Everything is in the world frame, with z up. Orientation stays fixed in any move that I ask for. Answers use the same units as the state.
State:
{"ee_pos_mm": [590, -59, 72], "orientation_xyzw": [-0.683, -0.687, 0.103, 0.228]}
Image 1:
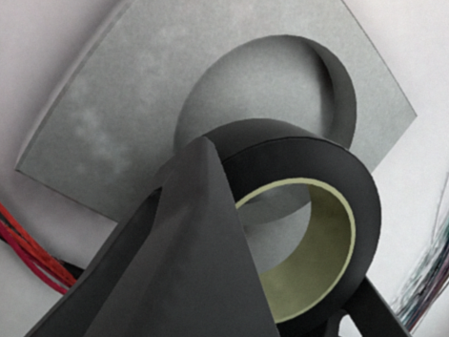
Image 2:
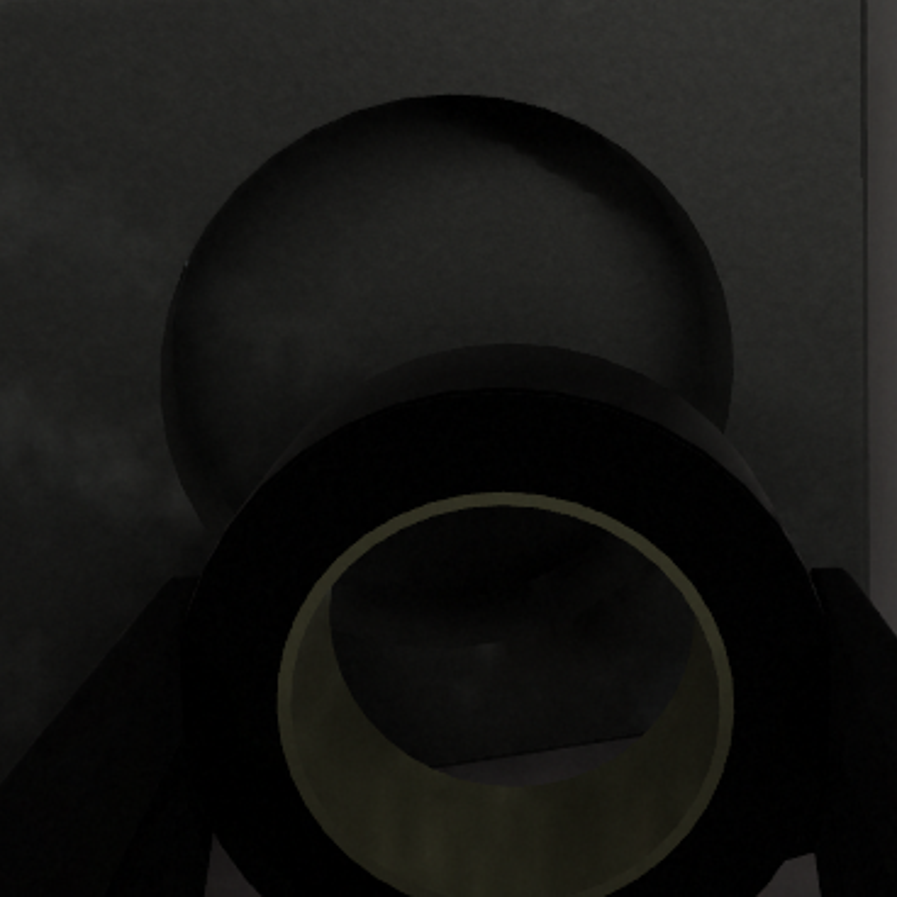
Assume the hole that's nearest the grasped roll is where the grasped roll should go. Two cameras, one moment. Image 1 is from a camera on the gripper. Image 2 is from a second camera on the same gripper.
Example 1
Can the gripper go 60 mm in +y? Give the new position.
[590, 1, 72]
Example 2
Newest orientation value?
[-0.683, -0.687, 0.103, 0.228]
